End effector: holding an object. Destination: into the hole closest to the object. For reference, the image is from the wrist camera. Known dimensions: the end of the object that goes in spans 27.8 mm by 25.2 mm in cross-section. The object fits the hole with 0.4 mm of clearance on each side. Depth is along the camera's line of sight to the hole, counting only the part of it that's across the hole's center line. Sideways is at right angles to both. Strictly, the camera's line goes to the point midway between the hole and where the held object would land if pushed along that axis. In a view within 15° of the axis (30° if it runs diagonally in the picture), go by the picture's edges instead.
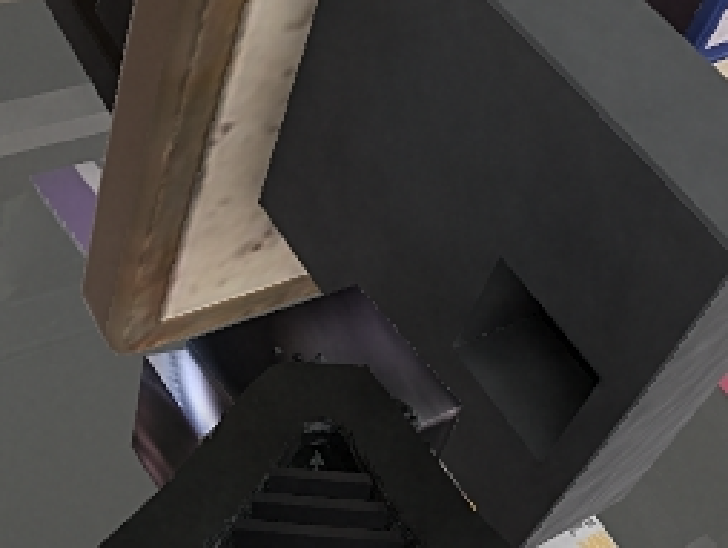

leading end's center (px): (389, 394)
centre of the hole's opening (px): (521, 362)
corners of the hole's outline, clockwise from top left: (500, 255), (601, 378), (540, 463), (451, 346)
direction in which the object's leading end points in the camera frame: [0.82, -0.19, 0.54]
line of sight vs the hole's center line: 52°
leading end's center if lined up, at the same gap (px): (386, 417)
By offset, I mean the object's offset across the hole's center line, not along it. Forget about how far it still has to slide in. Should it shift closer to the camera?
No
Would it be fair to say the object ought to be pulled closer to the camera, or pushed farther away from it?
pushed
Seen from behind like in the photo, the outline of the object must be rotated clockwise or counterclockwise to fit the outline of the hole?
clockwise
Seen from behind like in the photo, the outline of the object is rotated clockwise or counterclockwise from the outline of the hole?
counterclockwise
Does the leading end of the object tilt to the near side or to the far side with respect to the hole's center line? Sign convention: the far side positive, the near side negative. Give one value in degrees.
1
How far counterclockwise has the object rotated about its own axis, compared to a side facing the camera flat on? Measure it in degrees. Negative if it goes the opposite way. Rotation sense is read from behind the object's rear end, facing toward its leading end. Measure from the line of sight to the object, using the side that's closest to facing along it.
30
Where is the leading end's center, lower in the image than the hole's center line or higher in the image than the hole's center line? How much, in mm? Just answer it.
3.4 mm higher
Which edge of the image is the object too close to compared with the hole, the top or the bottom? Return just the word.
top
